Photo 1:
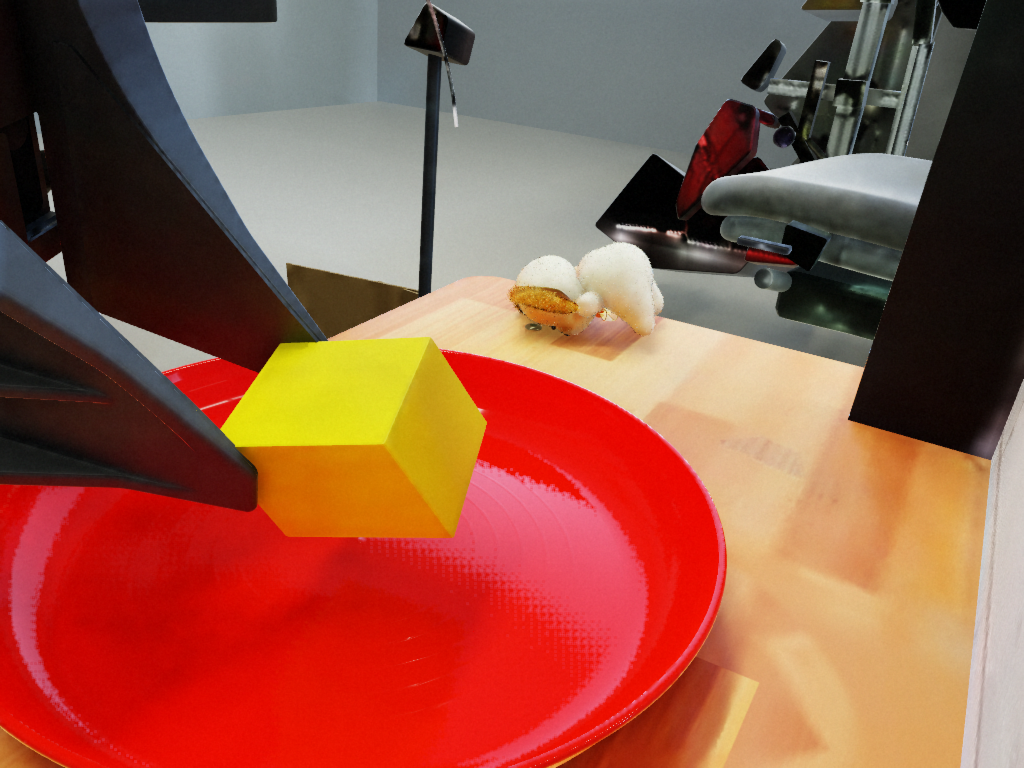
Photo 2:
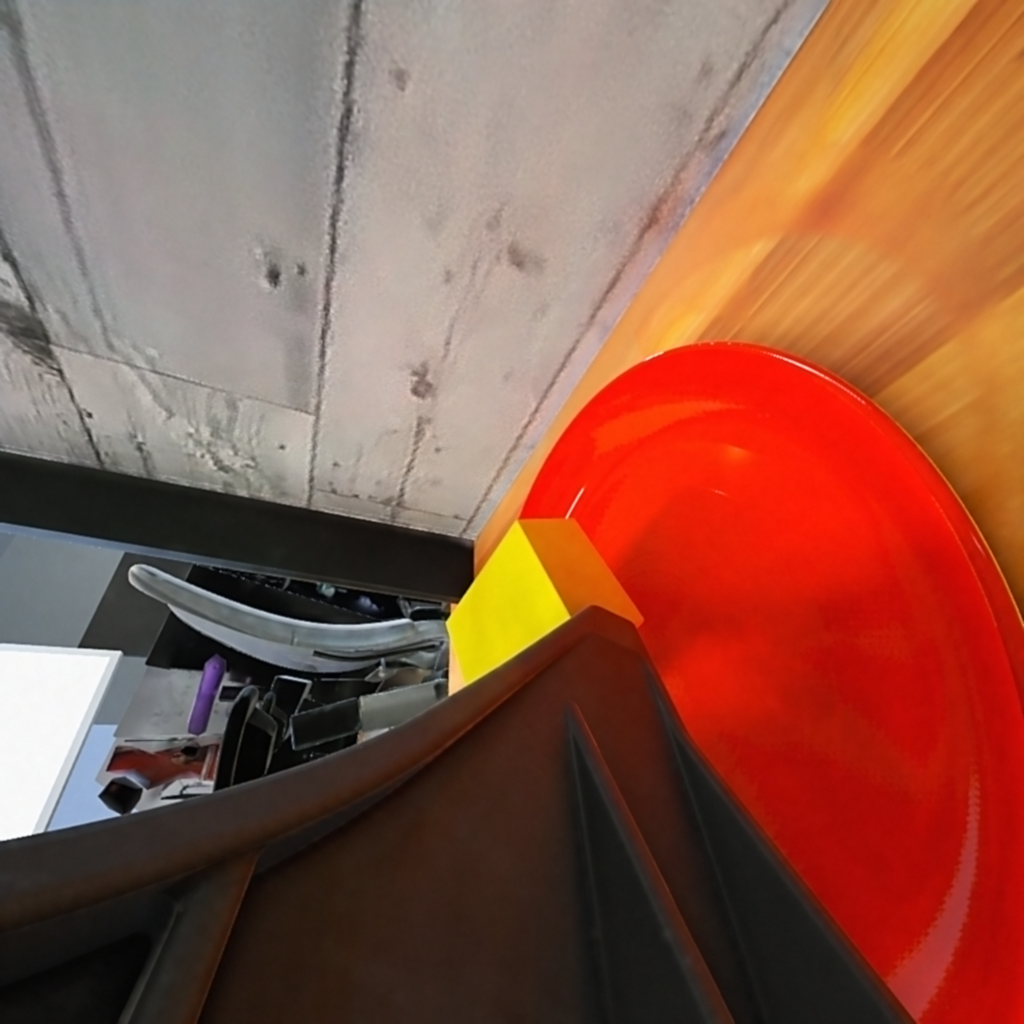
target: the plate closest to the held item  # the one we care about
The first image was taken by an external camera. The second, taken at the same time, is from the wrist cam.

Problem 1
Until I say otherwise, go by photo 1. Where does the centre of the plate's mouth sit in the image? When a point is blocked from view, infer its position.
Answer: (359, 487)

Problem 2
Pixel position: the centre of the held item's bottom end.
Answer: (391, 476)

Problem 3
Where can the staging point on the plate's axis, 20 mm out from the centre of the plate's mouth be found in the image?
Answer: (359, 417)

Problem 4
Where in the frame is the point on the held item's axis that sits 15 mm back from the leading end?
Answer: (376, 426)

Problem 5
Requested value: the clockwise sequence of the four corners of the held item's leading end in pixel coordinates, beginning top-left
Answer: (341, 426), (487, 422), (453, 539), (283, 537)

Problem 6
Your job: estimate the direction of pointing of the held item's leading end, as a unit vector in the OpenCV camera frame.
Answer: [0.15, 0.82, 0.56]

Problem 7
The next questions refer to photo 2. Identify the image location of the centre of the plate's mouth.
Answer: (595, 668)

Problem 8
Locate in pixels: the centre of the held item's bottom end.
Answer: (565, 613)

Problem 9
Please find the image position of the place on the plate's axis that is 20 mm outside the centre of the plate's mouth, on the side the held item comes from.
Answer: (531, 663)

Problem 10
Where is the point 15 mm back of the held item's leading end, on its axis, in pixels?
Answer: (524, 608)

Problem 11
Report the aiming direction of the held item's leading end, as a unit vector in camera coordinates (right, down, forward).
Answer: [0.79, 0.21, 0.57]

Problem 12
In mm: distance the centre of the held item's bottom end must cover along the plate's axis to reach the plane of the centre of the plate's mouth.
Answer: 10.5 mm

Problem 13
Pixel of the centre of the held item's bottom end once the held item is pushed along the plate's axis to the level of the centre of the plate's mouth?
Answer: (596, 617)

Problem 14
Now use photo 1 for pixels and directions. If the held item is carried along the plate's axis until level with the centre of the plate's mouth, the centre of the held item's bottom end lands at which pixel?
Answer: (391, 514)

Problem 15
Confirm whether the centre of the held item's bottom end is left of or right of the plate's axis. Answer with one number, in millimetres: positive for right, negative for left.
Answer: 7.7

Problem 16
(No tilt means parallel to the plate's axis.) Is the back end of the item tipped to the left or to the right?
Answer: left

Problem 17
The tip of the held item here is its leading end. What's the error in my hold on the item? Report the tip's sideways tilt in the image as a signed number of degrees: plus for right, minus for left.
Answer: 14°

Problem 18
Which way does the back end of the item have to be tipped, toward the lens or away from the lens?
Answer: Away from the lens

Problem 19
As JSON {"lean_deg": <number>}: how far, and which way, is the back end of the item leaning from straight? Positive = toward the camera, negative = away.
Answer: {"lean_deg": 7}

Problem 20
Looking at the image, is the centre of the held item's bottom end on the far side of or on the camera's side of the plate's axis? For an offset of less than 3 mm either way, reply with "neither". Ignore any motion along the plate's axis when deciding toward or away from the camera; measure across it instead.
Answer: Camera's side

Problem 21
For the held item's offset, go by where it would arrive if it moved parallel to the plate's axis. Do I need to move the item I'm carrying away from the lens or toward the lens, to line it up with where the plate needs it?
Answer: I need to move it away from the lens.

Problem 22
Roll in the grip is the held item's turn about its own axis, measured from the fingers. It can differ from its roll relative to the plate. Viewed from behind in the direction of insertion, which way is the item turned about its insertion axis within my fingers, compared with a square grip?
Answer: Anticlockwise

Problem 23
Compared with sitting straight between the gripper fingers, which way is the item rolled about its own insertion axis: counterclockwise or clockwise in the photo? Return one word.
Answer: counterclockwise

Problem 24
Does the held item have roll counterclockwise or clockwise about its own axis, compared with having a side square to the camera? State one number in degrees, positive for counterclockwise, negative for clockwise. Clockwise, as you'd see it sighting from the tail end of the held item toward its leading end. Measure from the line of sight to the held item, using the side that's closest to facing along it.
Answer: -26

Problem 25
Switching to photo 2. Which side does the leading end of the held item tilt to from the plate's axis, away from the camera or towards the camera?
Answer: Away

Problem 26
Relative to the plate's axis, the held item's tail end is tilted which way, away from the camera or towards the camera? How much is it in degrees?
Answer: 15° towards
